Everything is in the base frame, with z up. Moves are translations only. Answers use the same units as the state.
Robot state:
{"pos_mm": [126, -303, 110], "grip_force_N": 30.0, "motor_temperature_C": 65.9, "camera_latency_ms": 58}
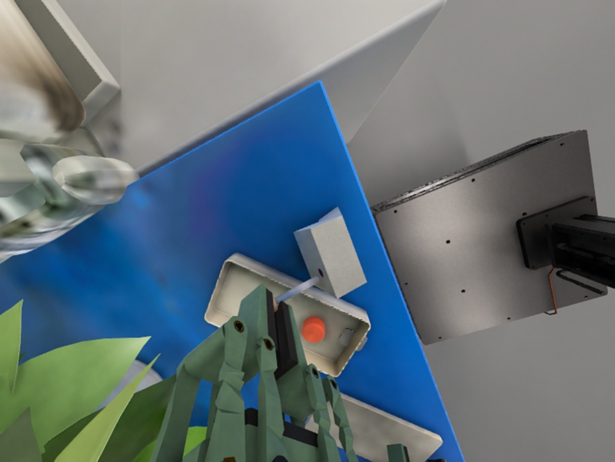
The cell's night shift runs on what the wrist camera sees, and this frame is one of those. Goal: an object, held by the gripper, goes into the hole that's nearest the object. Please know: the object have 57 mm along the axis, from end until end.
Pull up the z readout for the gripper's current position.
110
